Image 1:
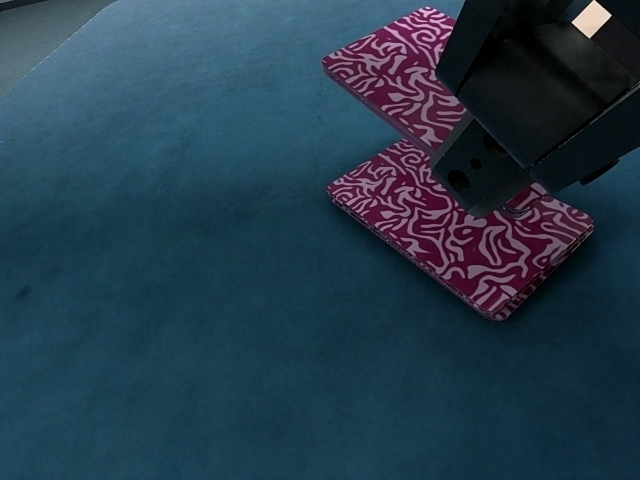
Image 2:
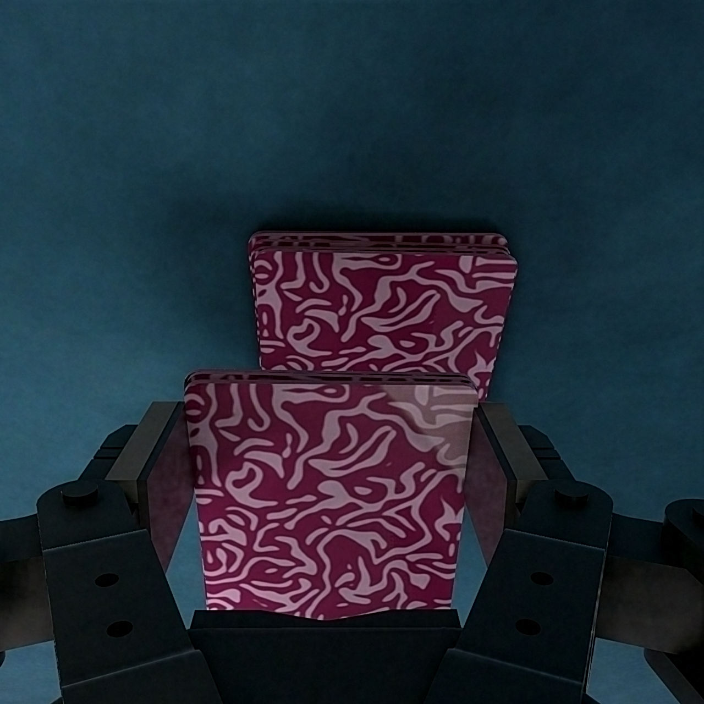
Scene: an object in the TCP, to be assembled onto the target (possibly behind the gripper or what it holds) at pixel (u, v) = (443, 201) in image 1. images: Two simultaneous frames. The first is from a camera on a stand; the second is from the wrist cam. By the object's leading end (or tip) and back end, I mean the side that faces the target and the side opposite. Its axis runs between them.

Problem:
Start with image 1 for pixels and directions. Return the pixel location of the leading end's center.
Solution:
(461, 98)
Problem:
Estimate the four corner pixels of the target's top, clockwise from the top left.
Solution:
(322, 187), (414, 130), (598, 219), (490, 317)
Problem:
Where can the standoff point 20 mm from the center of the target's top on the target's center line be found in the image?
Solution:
(447, 161)
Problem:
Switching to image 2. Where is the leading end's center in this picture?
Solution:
(327, 529)
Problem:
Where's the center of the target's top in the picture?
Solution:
(376, 389)
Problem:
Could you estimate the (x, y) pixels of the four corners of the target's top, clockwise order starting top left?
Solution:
(252, 249), (523, 256), (465, 489), (269, 486)
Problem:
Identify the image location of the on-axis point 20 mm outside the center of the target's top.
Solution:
(379, 452)
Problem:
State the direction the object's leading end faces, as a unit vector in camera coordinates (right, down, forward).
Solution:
[-0.02, -0.53, 0.85]
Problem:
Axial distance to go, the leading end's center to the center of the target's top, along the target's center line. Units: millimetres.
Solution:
37 mm
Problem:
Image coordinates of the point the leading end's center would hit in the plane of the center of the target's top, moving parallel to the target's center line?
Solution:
(329, 405)
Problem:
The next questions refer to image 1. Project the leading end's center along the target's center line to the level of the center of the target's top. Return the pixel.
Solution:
(450, 180)
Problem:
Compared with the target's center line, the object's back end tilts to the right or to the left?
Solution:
Right
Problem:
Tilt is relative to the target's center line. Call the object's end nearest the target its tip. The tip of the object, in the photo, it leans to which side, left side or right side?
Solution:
left
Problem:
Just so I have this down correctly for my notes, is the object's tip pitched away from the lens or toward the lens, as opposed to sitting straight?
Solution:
Away
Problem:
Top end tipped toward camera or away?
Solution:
toward
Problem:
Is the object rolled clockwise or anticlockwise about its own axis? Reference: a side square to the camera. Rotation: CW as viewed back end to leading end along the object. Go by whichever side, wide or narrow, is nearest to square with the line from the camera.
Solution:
Clockwise
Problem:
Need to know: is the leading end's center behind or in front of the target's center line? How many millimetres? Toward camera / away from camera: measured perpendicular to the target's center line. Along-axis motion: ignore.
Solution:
Behind, 13 mm
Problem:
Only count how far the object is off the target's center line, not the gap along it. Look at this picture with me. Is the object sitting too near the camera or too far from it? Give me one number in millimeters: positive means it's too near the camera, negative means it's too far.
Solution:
-13 mm
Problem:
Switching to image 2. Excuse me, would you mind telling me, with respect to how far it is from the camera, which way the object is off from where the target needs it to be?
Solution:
Too far from the camera
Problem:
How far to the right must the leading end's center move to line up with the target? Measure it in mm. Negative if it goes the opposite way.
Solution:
+12
